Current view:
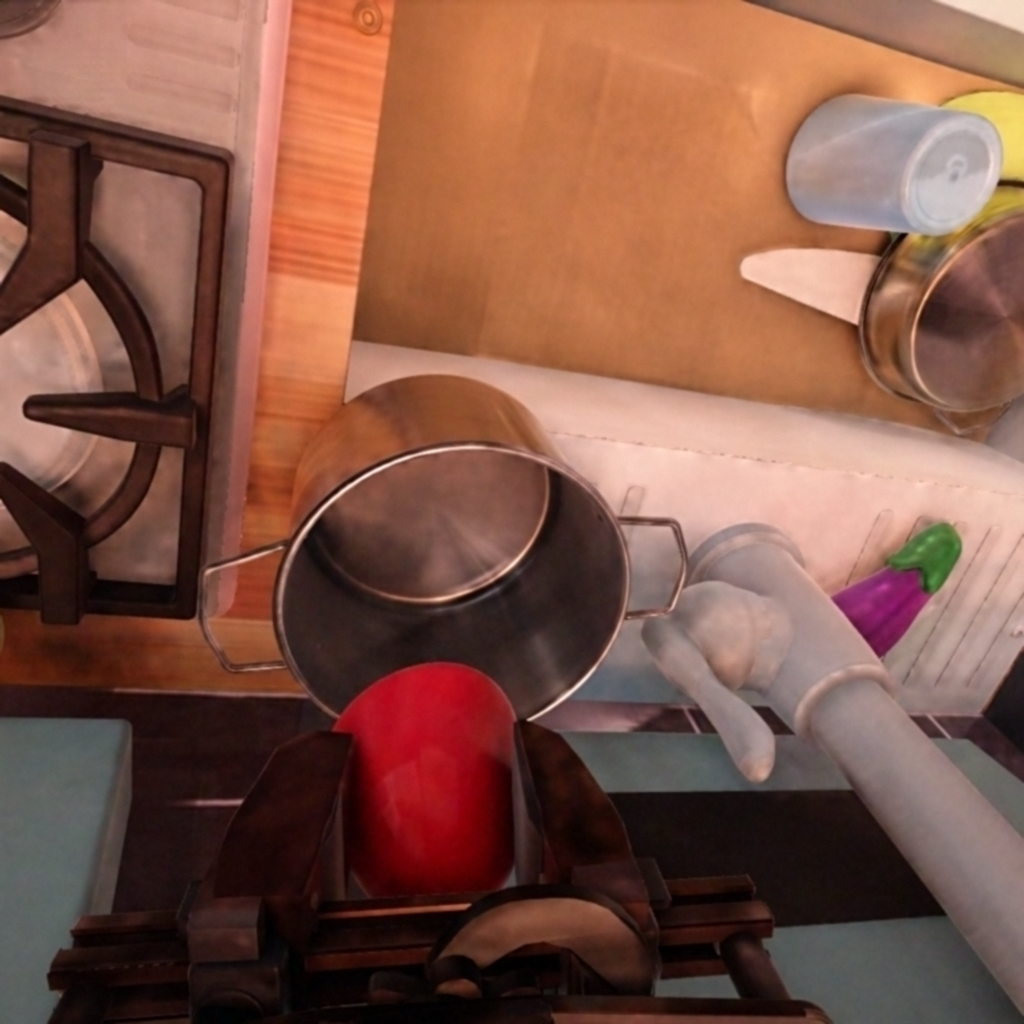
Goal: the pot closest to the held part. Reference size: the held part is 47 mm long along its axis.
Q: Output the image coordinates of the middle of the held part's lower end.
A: (420, 730)
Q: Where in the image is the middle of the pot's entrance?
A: (460, 609)
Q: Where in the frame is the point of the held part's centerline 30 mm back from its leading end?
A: (436, 845)
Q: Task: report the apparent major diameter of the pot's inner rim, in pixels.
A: 347 px
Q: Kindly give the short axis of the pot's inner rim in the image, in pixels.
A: 281 px
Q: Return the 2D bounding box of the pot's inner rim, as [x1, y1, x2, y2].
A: [282, 452, 623, 739]
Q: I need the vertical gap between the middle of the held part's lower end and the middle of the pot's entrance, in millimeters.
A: 34.4 mm
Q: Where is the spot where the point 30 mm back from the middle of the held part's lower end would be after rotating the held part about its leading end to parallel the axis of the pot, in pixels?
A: (438, 843)
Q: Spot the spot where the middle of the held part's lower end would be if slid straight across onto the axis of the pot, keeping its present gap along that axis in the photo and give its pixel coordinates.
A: (484, 699)
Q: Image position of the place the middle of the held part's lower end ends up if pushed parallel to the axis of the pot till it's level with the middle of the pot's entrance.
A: (406, 636)
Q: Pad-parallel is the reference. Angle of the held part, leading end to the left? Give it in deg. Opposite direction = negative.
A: 6
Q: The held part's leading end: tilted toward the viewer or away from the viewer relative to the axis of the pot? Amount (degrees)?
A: toward, 1°
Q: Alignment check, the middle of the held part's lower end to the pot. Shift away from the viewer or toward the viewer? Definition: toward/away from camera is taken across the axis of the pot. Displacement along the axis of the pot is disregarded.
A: toward
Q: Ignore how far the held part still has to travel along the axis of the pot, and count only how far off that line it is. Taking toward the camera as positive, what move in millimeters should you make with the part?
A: 4.6 mm
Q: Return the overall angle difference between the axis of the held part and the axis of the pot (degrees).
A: 1°
